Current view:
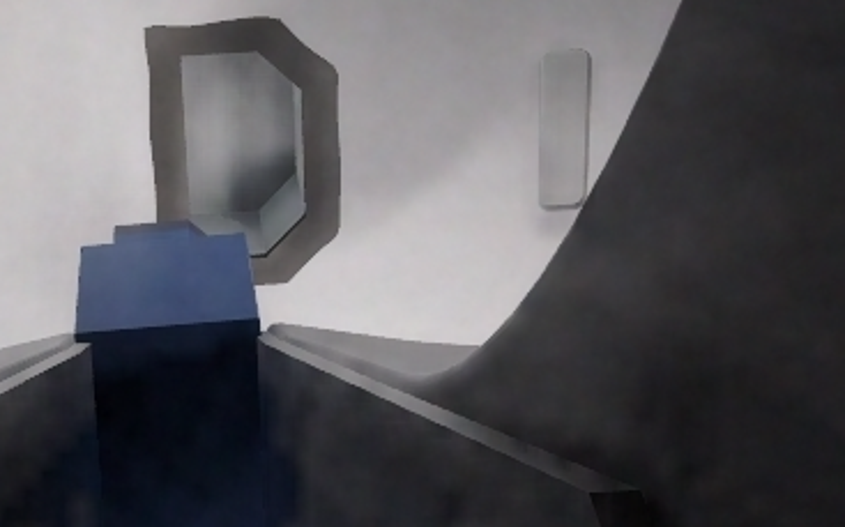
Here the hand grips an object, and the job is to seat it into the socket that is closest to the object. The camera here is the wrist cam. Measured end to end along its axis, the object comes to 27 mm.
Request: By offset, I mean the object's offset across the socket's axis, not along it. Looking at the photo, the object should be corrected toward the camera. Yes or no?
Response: Yes

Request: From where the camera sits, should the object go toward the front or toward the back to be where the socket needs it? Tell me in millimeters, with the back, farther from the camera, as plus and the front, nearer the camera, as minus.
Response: -7 mm

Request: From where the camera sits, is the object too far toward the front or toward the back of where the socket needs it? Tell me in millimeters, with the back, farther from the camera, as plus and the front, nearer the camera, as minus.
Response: +7 mm

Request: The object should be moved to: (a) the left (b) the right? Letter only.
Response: b

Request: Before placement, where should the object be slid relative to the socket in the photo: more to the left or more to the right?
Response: It should be slid more to the right.

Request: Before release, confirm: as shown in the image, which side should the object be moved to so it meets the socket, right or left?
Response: Right

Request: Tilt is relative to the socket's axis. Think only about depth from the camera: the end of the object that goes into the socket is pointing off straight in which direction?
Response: Away from the camera

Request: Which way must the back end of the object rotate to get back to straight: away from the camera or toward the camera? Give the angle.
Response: Away from the camera, 2°

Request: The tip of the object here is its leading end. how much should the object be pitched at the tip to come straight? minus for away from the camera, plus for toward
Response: +2°
